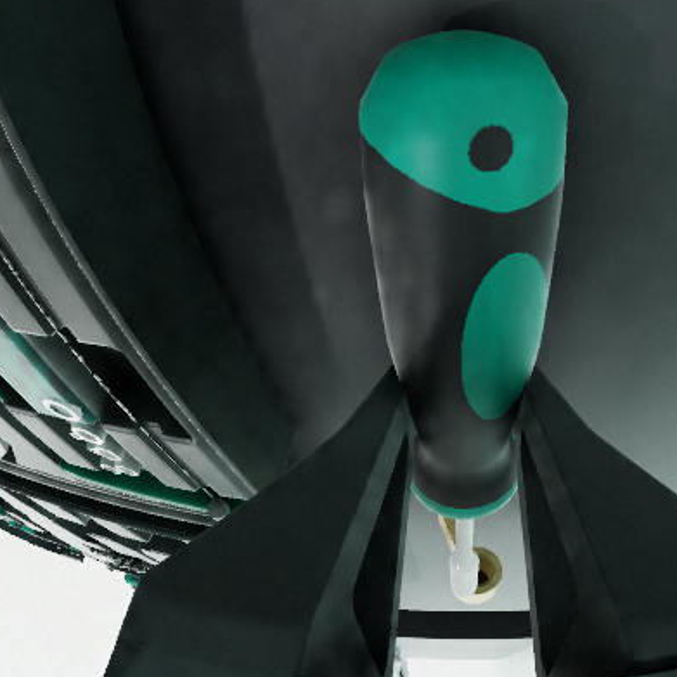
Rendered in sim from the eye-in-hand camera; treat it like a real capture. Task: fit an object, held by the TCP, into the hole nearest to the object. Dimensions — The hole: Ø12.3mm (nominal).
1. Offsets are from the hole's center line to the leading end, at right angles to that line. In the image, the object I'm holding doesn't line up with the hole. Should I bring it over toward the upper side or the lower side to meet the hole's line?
upper
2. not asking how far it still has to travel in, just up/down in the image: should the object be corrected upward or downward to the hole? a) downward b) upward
b
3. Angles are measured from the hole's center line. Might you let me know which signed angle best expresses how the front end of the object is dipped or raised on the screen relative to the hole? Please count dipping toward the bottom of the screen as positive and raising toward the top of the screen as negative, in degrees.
+7°
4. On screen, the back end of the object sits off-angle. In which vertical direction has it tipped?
Up
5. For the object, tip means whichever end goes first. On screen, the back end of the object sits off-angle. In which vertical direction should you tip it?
Down
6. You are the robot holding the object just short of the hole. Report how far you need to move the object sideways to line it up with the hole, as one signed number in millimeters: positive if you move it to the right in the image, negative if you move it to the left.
+4.9 mm
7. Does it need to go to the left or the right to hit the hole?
right
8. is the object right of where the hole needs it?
no
